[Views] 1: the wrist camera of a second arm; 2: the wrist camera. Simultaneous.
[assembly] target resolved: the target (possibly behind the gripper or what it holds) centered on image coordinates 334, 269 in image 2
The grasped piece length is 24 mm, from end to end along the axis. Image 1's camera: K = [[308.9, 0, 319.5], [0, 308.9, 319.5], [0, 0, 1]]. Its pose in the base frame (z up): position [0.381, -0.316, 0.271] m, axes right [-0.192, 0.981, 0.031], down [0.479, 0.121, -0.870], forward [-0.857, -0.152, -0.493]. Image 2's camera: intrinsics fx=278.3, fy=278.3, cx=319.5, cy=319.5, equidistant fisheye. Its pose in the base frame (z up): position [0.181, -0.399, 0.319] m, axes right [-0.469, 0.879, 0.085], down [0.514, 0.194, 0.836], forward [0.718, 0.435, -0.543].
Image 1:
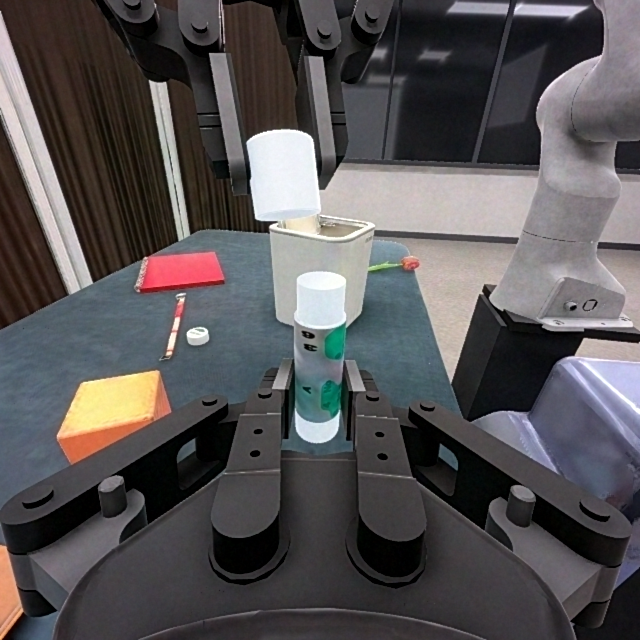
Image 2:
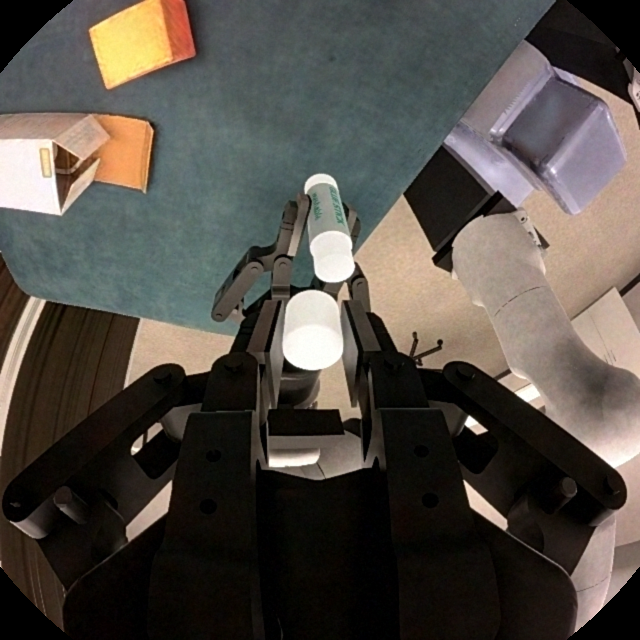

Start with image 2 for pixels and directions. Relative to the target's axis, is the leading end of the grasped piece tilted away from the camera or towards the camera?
Away

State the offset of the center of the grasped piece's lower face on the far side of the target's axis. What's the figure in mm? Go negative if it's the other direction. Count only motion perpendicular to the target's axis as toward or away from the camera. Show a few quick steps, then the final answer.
Image 2: leading end at [312, 312], target at [334, 269]
Image 1: leading end at [288, 215], target at [321, 279]
Let g be the gap along the axis, d the offset away from image 2's camera, and s the offset to the right in image 2
s ≈ -13.1 mm
In image 2 it looks 17.2 mm out along the axis: 0.73 g + 0.68 d + 0.04 s = 17.2
In image 1 it looks 22.4 mm out along the axis: 0.93 g - 0.35 d + 0.15 s = 22.4
Solving: g = 25.6 mm, d = -1.5 mm
Answer: -1.5

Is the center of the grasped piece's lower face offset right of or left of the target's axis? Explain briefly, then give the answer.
Leading end at [312, 312], target at [334, 269]
Gap along the axis ≈ 25.7 mm
Pushed straight on, it lands at [308, 270]
Its miss has a component of 26.1 px left
Scale that way ≈ 2.0 px/mm
Offset = 26.1 / 2.0 = 13.0 mm
Answer: Left
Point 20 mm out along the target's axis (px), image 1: [323, 230]
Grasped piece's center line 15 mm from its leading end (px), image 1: [282, 171]
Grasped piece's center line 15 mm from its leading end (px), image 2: [312, 334]
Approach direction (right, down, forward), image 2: [-0.08, -0.84, 0.54]
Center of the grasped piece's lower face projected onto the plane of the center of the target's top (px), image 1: [289, 281]
